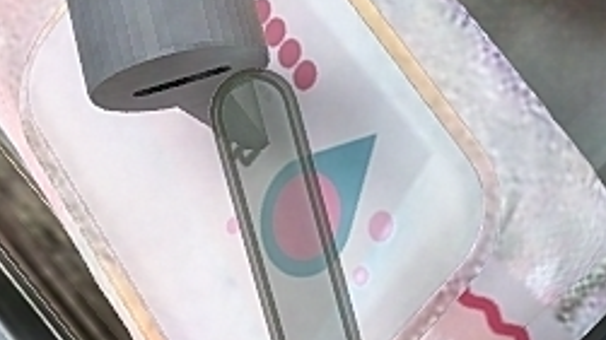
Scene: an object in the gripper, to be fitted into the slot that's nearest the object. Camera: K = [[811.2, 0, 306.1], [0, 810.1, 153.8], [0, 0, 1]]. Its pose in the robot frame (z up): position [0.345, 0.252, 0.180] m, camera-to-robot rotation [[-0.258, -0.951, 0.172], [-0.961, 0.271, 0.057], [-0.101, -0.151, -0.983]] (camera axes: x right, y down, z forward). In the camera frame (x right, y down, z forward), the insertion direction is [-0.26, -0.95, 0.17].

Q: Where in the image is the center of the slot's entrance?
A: (181, 81)
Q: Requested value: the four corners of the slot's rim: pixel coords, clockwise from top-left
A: (129, 93), (228, 64), (232, 70), (137, 98)
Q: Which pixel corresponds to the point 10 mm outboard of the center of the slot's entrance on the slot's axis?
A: (203, 167)
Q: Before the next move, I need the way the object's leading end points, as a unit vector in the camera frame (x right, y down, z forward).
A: [-0.27, -0.96, -0.01]
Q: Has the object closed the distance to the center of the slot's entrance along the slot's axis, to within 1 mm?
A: yes
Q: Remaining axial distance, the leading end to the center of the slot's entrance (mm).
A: 0.5 mm
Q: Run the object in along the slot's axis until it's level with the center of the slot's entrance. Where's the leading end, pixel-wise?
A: (240, 65)
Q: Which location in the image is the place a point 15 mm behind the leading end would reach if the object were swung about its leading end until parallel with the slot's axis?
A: (275, 199)
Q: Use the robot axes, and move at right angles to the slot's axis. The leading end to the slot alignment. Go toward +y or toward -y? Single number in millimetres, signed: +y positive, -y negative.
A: 6.8
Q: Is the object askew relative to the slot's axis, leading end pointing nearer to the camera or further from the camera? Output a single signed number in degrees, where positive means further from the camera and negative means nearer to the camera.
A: -10
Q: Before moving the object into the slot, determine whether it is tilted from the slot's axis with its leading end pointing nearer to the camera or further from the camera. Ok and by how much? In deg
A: 10° nearer
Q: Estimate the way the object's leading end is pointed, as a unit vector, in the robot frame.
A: [0.98, 0.00, 0.18]
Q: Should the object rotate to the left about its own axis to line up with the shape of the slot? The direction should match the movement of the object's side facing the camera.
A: no
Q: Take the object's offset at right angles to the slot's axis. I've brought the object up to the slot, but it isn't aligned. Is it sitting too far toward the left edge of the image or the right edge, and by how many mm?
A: The right edge, 6.8 mm
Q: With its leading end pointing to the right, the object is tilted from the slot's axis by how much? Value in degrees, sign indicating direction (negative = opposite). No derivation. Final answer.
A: -1
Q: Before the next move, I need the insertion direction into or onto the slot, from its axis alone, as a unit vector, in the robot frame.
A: [1.00, 0.00, 0.00]
